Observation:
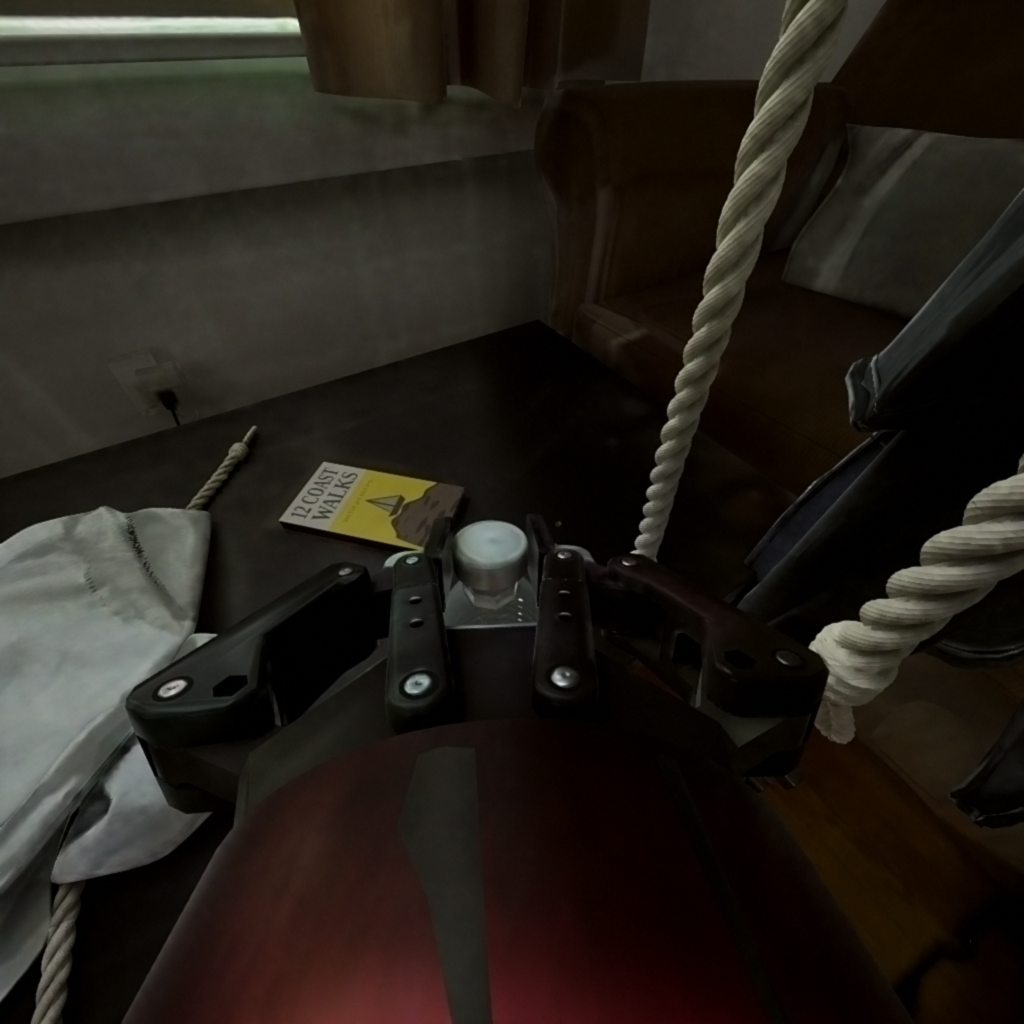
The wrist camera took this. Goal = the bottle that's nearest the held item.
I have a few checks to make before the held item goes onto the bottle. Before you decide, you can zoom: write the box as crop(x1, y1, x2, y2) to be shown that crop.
crop(430, 530, 570, 670)
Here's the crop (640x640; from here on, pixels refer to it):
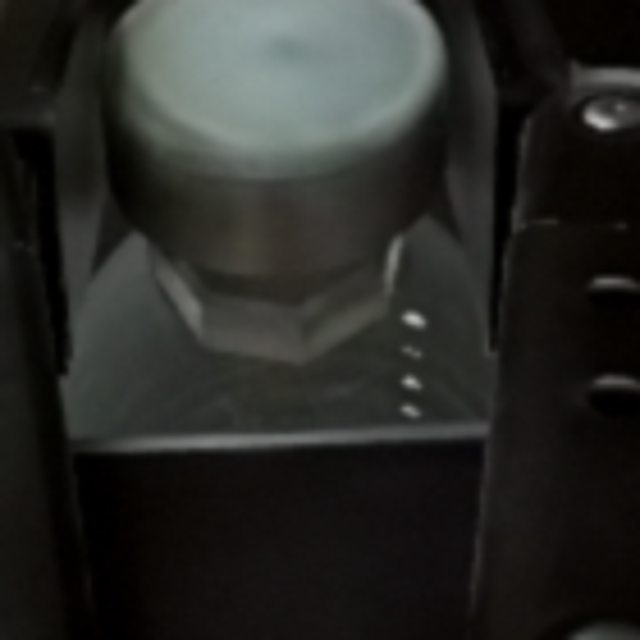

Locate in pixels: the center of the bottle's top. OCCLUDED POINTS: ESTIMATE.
[276, 206]

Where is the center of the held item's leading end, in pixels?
[277, 157]

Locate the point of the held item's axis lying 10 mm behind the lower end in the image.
[273, 67]

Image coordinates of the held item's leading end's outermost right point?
[445, 147]

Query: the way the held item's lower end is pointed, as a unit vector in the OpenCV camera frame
[0.01, 0.83, 0.56]

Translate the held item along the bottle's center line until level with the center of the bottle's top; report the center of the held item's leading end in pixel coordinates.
[282, 235]

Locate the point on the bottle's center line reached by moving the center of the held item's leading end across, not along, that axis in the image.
[271, 127]

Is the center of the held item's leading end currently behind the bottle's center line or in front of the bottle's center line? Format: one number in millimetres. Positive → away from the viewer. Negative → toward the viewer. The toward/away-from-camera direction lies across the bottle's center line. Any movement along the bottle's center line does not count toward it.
-3.2

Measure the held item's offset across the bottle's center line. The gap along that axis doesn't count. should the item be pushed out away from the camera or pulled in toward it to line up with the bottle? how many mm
pushed out away from the camera, 3.2 mm

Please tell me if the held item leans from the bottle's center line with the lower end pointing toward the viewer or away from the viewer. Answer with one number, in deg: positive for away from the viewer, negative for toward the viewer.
-16

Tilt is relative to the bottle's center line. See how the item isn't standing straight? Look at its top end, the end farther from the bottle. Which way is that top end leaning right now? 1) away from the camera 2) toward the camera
1

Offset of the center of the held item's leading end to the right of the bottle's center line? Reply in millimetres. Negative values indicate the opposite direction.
0.3
